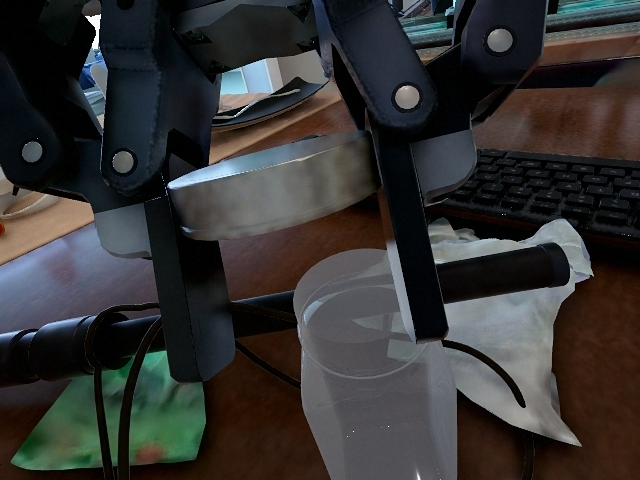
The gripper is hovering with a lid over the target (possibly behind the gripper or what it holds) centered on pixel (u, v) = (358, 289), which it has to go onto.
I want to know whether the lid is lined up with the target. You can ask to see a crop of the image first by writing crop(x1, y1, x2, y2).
crop(130, 30, 500, 400)
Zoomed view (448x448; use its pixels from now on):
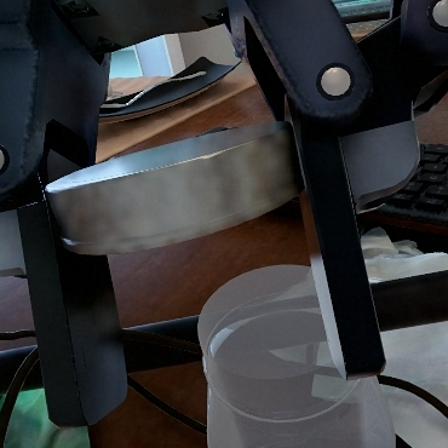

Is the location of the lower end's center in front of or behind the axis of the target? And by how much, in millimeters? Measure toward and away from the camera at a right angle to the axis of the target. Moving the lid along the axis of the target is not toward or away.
0.3 mm in front

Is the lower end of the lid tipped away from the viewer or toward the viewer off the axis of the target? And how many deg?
15.4° toward

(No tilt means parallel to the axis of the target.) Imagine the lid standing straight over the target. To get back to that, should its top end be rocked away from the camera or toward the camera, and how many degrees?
Toward the camera, 15.4 degrees.

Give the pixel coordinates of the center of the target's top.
(276, 313)

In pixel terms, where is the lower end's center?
(187, 207)

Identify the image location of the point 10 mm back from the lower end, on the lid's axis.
(172, 153)

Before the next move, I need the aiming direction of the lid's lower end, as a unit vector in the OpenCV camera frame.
[0.23, 0.92, 0.32]

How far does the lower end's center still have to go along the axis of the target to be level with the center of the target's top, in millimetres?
30.6 mm

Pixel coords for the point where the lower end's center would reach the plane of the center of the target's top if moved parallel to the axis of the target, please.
(218, 326)
